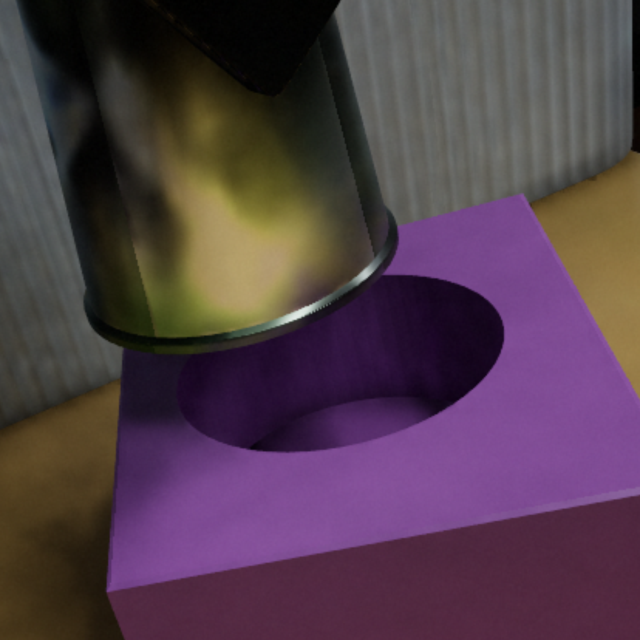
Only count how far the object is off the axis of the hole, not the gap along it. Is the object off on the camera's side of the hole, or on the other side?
the other side

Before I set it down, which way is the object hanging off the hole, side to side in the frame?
Left

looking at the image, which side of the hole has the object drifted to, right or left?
left

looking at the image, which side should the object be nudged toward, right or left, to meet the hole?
right
